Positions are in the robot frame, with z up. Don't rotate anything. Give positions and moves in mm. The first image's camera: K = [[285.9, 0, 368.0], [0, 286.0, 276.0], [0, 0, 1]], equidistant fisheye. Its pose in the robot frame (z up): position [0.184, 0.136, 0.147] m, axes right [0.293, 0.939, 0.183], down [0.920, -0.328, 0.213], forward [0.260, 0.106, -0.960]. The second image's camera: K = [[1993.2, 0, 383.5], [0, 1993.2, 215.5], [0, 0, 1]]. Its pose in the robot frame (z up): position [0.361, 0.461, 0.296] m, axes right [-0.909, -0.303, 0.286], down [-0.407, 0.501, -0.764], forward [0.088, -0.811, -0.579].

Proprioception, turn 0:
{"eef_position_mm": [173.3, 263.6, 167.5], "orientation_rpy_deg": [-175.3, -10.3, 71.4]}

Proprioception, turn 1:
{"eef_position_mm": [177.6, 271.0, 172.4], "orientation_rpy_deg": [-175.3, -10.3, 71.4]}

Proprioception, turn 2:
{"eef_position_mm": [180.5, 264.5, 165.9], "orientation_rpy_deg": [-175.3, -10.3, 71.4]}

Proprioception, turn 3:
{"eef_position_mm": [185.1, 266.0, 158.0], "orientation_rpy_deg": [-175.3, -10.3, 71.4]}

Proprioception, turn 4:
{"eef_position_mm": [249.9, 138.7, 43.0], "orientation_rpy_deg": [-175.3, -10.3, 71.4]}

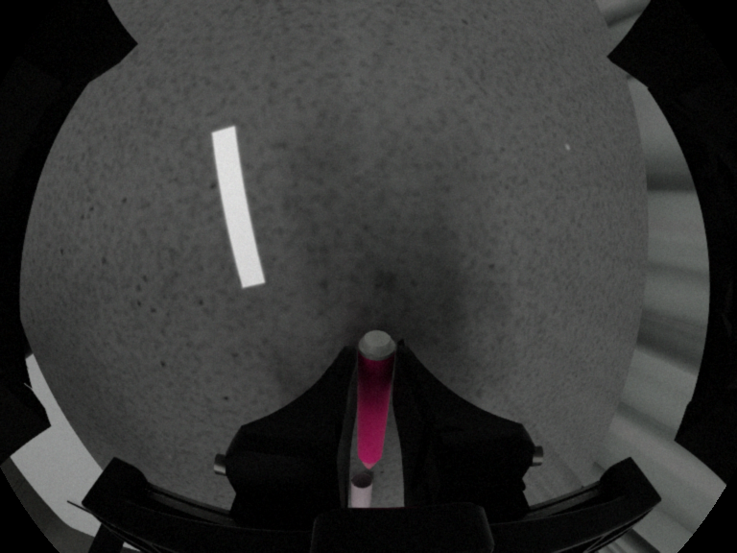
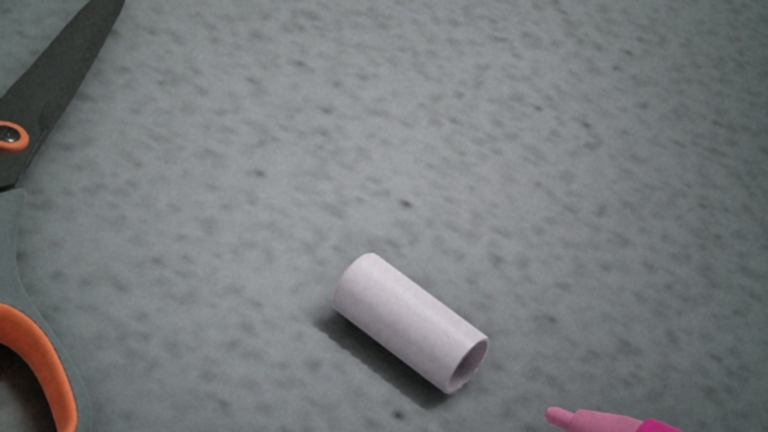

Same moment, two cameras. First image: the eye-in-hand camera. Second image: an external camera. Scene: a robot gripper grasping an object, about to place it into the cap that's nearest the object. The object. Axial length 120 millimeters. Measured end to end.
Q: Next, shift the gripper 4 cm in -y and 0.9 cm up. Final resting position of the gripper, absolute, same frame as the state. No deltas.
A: [249.9, 98.7, 52.0]

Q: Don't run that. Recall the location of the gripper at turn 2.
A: [180.5, 264.5, 165.9]

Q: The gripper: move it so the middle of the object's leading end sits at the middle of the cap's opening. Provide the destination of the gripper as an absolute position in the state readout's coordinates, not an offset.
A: [270.6, 127.9, 37.2]
